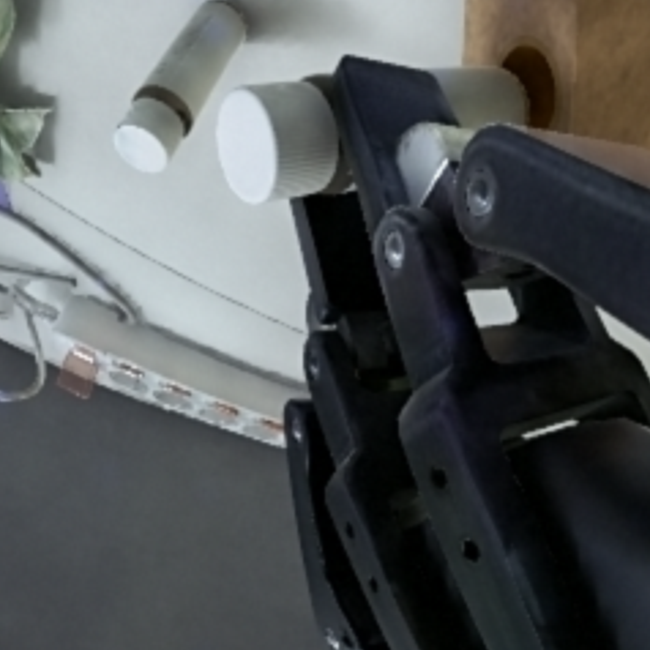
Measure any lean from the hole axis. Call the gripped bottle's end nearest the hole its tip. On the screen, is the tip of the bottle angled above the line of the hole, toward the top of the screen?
Yes

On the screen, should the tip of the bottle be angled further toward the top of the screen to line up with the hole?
No

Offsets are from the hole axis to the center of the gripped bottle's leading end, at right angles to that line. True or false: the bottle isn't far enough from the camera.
False

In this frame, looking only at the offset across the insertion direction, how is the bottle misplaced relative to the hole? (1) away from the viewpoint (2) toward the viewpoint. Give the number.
1

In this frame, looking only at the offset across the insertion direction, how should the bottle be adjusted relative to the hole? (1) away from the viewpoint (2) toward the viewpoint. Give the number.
2

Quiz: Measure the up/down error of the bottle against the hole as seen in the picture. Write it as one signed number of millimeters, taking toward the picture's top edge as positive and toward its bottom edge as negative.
-3.7 mm

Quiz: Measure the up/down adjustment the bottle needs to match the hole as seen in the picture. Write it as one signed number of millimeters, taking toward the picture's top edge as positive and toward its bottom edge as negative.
+3.7 mm

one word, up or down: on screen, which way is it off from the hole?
down

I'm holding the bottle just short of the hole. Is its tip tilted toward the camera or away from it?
Away from the camera.

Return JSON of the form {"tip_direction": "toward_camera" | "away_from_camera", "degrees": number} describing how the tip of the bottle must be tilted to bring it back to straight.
{"tip_direction": "toward_camera", "degrees": 21}
